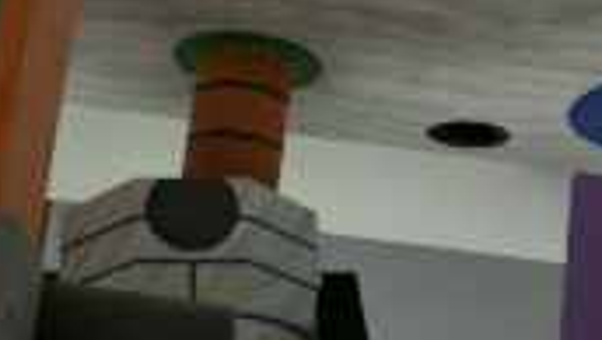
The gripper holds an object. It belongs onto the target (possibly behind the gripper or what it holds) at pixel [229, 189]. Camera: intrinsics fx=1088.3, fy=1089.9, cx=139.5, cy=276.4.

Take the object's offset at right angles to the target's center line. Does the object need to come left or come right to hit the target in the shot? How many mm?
Right, 5.5 mm

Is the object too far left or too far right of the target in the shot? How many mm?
Left, 5.5 mm
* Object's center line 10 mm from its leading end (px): (188, 293)
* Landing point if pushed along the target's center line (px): (194, 185)

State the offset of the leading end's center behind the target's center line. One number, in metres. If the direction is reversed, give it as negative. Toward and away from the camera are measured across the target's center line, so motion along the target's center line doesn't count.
0.0006

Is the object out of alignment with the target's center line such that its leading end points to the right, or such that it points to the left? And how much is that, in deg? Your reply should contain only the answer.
8 degrees left

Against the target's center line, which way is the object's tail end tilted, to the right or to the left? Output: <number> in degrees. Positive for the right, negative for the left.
8
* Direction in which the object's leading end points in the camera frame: [0.00, -0.93, 0.38]
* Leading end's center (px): (187, 232)

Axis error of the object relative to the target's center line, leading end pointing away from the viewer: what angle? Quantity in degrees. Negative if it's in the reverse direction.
11
